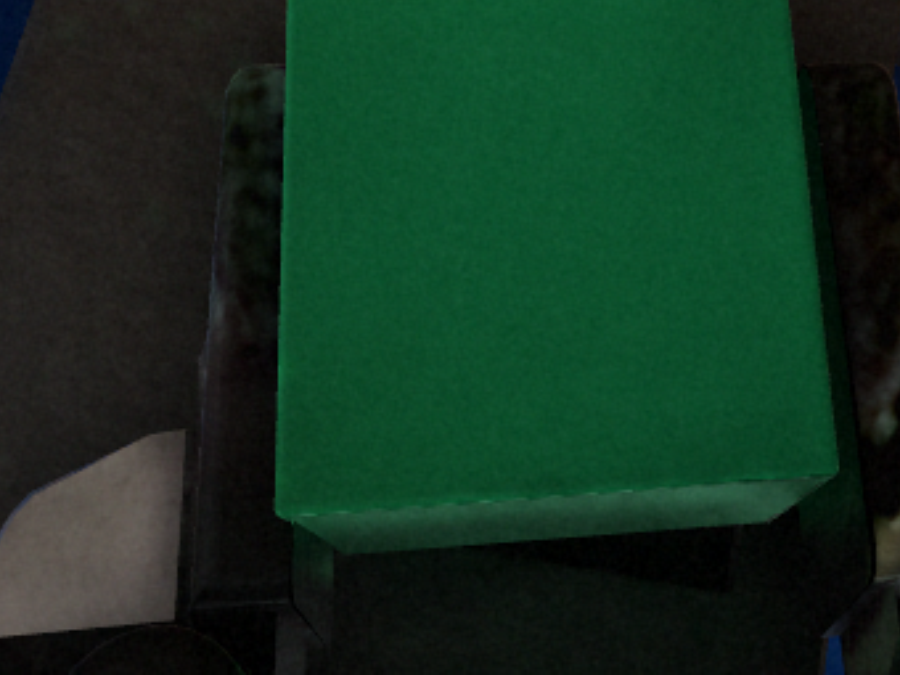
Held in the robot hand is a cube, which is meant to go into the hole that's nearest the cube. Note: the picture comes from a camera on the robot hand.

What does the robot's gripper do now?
Turn the cube 14° clockwise, as seen from its rear end. Then slide it straight in.
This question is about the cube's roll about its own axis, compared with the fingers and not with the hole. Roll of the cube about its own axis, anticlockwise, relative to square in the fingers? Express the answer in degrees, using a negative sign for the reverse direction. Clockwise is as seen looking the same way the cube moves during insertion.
1
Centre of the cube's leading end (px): [551, 320]
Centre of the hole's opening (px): [548, 320]
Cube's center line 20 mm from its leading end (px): [550, 268]
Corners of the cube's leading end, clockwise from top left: [344, 132], [737, 112], [774, 522], [340, 556]
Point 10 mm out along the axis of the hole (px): [545, 295]
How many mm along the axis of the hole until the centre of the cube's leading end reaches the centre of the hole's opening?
Can't tell exactly when looking along the axis: roughly 0 to 7 mm. A look from the side would settle it.
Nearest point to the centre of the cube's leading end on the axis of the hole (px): [548, 319]
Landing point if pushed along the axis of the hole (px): [551, 321]
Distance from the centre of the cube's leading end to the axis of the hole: 0.3 mm
